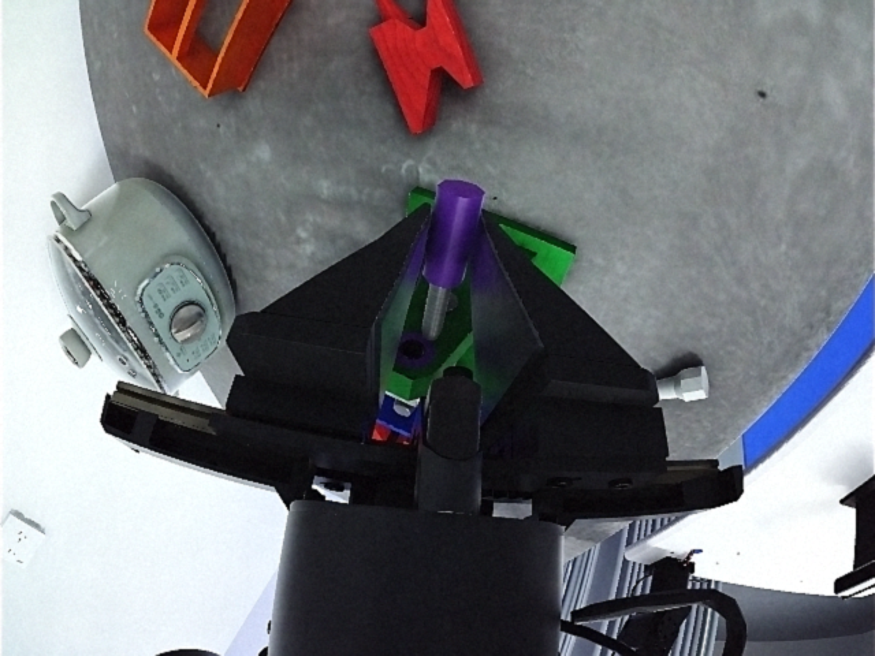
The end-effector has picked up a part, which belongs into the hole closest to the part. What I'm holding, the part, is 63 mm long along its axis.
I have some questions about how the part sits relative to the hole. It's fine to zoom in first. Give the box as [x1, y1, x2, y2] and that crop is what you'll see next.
[340, 270, 480, 410]
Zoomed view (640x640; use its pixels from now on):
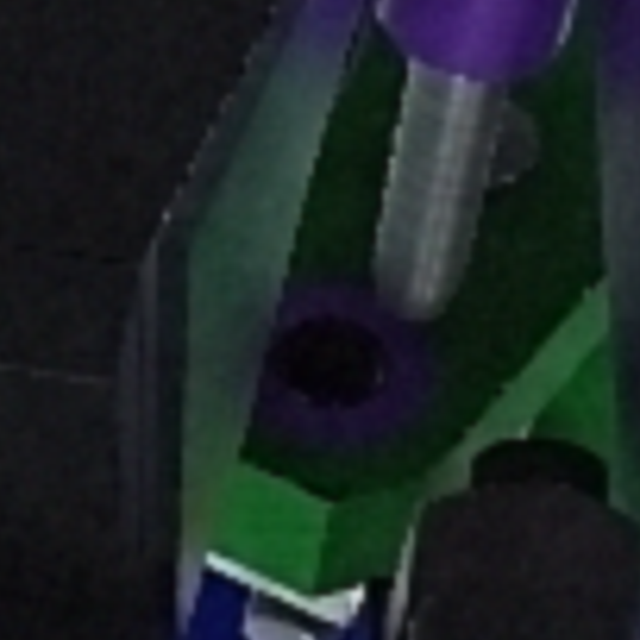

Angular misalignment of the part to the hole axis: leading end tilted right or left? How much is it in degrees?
0°

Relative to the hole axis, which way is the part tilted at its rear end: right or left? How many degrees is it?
0°

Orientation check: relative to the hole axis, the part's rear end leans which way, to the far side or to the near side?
Far side

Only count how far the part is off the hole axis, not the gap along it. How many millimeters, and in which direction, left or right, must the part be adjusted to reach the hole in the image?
5.7 mm, left

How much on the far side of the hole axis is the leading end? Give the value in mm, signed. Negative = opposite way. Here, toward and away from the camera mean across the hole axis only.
7.1

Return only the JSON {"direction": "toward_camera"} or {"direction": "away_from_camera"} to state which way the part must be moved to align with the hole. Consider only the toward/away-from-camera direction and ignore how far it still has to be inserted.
{"direction": "toward_camera"}
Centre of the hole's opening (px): (332, 362)
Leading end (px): (411, 300)
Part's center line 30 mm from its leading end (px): (472, 17)
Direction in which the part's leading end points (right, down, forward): [-0.17, 0.74, 0.66]
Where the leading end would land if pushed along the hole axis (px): (408, 315)
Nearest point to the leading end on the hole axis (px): (334, 348)
